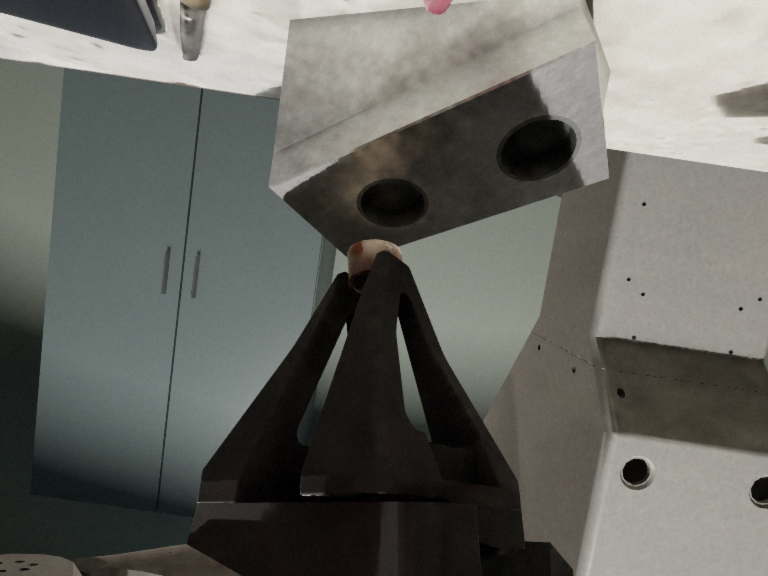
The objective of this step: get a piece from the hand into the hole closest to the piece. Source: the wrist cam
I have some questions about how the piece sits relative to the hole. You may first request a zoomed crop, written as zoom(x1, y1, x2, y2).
zoom(300, 140, 460, 300)
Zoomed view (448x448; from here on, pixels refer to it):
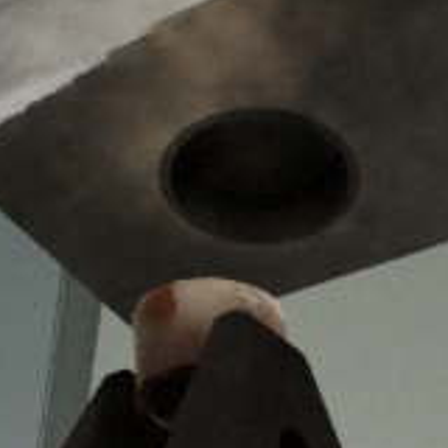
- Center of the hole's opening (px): (259, 181)
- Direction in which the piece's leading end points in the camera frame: [-0.04, -0.90, 0.43]
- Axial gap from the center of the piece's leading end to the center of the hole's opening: 18.7 mm
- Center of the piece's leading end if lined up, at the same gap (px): (265, 296)
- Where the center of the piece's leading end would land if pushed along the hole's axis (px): (207, 203)
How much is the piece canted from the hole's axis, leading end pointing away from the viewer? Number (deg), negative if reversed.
-4
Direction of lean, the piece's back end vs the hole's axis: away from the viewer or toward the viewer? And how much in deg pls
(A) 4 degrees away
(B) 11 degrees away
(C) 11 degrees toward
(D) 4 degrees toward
A
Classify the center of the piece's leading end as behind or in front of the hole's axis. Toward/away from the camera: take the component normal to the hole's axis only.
Behind
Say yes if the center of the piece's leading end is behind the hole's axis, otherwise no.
Yes
